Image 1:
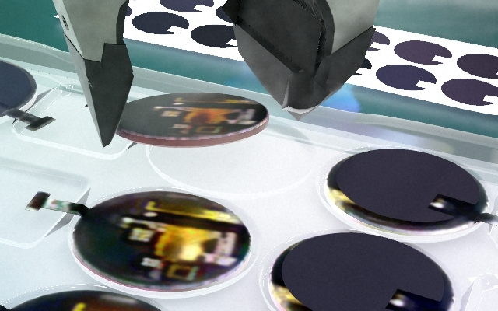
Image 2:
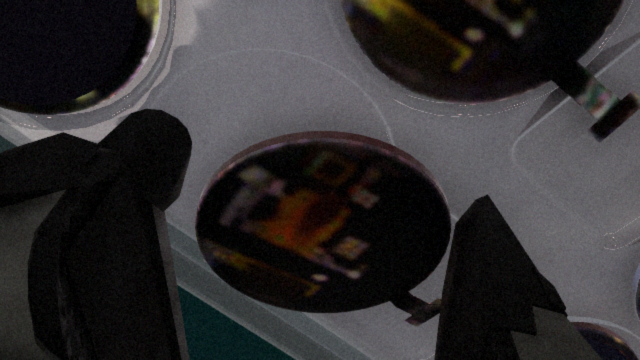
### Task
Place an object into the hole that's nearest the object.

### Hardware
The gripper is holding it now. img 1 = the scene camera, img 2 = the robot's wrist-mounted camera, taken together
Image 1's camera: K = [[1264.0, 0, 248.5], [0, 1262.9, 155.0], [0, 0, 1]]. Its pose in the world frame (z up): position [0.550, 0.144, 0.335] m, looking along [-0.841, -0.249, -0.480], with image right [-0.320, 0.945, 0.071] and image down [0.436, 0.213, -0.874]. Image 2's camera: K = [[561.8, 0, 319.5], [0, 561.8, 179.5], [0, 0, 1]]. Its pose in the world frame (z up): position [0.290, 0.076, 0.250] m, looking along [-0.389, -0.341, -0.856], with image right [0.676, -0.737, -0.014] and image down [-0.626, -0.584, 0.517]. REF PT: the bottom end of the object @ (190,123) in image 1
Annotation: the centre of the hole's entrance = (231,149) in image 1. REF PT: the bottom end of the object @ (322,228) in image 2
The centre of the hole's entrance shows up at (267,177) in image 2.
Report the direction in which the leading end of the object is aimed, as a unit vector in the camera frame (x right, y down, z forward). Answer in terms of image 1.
[0.01, 0.95, 0.32]
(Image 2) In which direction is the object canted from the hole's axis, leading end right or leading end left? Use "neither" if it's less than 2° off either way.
neither
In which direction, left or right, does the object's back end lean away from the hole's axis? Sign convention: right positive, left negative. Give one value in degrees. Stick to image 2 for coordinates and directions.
1
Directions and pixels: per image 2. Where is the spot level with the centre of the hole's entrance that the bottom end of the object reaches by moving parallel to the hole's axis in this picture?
(323,208)
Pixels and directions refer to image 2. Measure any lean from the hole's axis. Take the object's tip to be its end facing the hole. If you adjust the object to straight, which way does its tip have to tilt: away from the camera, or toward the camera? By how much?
Away from the camera, 11 degrees
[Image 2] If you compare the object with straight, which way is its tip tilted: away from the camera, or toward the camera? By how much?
Toward the camera, 11 degrees
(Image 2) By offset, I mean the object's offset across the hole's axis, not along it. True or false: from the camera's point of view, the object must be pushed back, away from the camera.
False
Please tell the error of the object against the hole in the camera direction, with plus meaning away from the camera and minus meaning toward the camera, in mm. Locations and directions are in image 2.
+5.7 mm
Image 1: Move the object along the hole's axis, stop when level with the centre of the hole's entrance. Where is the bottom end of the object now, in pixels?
(188,143)
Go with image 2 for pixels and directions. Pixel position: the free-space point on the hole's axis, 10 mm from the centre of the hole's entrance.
(261,207)
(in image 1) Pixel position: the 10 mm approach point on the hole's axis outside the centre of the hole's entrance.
(233,118)
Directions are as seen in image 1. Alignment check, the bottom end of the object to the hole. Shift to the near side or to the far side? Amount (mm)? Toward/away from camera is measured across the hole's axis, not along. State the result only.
1.9 mm to the near side
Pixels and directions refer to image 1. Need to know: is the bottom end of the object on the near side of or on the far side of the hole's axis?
Far side
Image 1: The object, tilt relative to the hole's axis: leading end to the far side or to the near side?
Near side
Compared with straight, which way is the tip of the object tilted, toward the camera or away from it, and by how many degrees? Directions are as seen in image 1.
Toward the camera, 10°
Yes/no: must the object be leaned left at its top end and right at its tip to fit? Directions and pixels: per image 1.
no
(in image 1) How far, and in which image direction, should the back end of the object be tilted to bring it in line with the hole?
5° to the right
